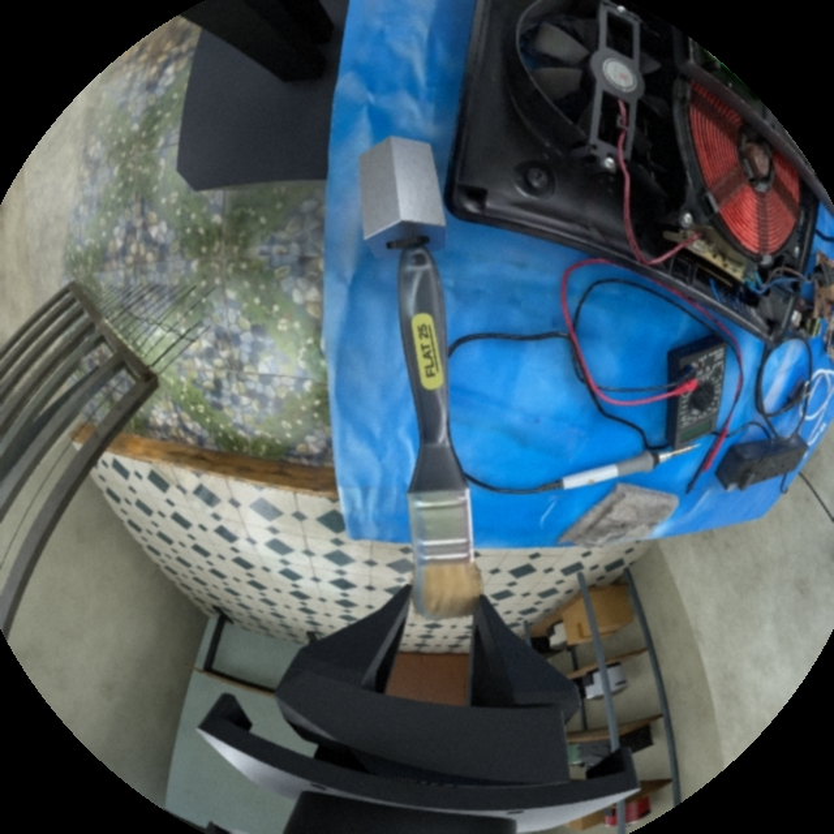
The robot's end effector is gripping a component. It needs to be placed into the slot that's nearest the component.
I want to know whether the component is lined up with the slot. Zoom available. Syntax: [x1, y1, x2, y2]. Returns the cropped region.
[330, 220, 530, 420]
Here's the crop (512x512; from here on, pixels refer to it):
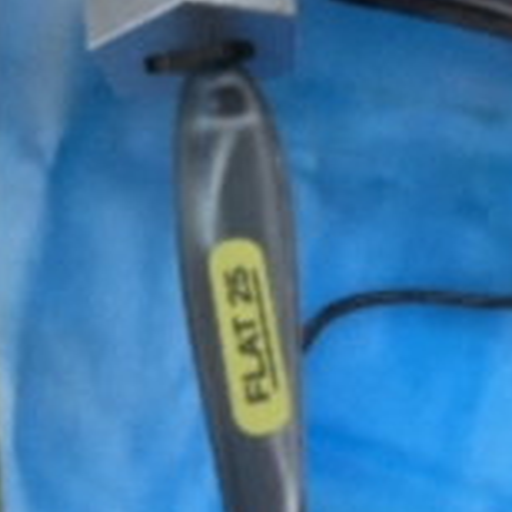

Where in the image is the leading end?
[214, 59]

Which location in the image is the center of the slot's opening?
[198, 57]

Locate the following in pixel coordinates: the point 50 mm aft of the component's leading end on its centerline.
[242, 306]

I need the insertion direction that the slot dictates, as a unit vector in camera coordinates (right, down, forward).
[-0.11, -0.99, -0.05]

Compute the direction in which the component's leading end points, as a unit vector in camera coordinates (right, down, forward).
[-0.10, -0.99, 0.04]

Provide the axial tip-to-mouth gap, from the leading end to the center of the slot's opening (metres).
0.0006 m

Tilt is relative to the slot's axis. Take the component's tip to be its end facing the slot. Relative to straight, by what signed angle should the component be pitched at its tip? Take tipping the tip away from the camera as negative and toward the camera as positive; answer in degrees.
+5.4°

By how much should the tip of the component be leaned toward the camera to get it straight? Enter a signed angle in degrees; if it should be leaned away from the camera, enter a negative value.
5.4°

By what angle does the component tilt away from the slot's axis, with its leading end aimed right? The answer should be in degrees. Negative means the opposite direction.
+0.4
